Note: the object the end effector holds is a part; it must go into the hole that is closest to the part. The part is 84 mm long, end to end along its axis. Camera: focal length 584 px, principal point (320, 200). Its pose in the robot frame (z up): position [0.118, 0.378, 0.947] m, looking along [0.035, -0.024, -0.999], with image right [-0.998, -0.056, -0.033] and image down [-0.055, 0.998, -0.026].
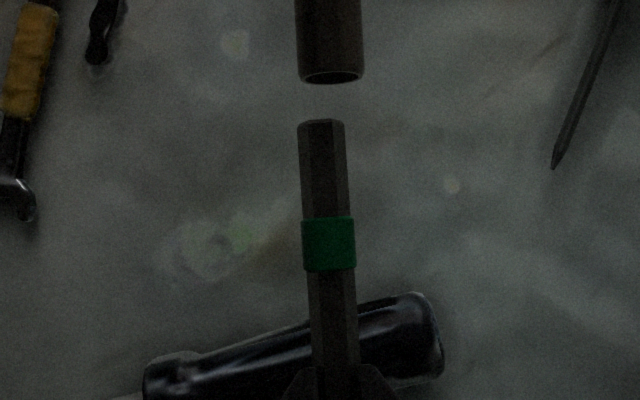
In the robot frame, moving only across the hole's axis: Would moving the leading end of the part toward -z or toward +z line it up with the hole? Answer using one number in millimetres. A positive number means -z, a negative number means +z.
-5.2
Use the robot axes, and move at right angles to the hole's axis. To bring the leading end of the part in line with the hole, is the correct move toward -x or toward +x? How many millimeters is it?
-x, 2.7 mm
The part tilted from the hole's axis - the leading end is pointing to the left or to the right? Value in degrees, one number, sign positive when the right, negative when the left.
-1
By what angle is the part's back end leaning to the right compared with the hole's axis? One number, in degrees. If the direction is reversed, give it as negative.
1
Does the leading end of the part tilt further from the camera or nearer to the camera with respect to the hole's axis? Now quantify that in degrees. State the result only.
further, 1°
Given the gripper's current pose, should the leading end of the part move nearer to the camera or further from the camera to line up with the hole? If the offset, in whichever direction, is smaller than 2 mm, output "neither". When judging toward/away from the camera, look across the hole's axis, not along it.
nearer
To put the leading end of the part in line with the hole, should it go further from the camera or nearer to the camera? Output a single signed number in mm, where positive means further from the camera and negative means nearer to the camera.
-5.3
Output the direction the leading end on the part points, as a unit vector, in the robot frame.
[0.12, -0.99, -0.01]
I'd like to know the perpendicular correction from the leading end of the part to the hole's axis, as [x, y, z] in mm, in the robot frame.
[-2.7, -0.2, 5.2]
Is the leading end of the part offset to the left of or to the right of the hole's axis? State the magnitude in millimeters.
left, 2.6 mm
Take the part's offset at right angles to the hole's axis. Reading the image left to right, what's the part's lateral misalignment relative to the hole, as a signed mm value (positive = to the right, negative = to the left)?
-2.6 mm
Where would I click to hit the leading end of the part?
(320, 122)
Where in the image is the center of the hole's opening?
(331, 78)
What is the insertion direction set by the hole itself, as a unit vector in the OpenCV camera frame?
[-0.05, -1.00, 0.01]
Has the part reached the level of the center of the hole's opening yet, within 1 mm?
no
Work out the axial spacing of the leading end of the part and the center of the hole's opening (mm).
7.2 mm
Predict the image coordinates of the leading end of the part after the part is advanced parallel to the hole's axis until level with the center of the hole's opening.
(318, 85)
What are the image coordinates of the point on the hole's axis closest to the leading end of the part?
(333, 117)
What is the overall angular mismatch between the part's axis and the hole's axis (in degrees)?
1°
